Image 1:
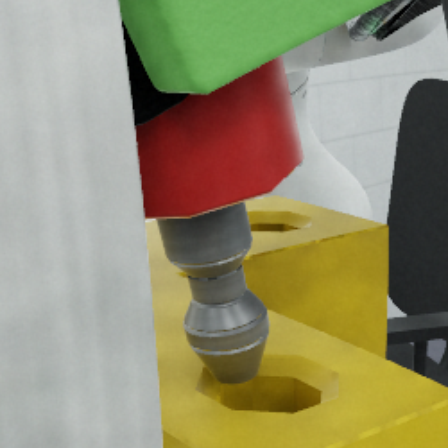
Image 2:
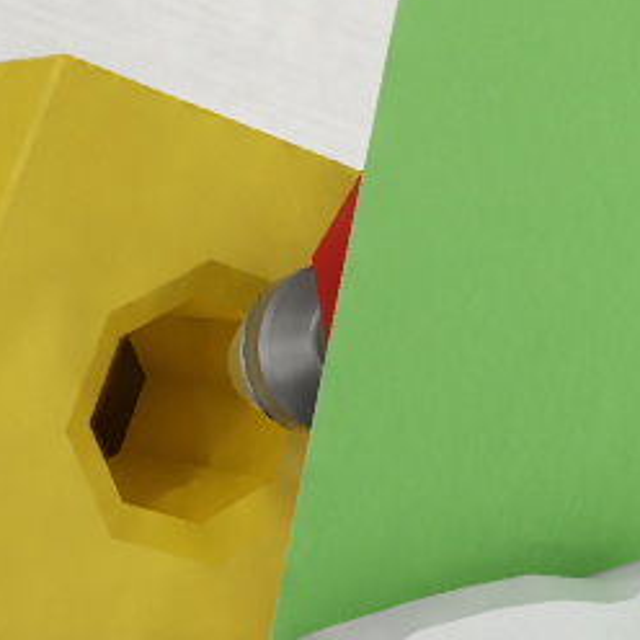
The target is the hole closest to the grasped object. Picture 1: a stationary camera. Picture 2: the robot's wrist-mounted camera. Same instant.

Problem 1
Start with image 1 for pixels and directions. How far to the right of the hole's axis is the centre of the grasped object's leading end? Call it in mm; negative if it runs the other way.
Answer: -3
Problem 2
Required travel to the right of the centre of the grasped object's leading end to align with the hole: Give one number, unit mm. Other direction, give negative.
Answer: 3
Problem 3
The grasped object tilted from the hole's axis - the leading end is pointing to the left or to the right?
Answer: right
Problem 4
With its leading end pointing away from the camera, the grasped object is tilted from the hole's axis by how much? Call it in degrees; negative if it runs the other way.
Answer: 5
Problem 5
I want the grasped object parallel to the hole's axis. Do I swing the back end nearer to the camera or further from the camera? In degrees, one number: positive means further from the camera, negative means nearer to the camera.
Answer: 5
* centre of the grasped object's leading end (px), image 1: [237, 375]
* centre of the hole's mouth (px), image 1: [268, 381]
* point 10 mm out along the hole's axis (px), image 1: [265, 268]
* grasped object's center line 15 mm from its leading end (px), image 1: [199, 207]
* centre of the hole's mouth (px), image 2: [213, 411]
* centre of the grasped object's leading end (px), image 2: [263, 362]
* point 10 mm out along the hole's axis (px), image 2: [323, 427]
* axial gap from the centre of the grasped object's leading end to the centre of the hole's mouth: 1 mm
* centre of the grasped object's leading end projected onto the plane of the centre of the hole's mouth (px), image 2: [255, 361]
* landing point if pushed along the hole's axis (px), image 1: [237, 384]
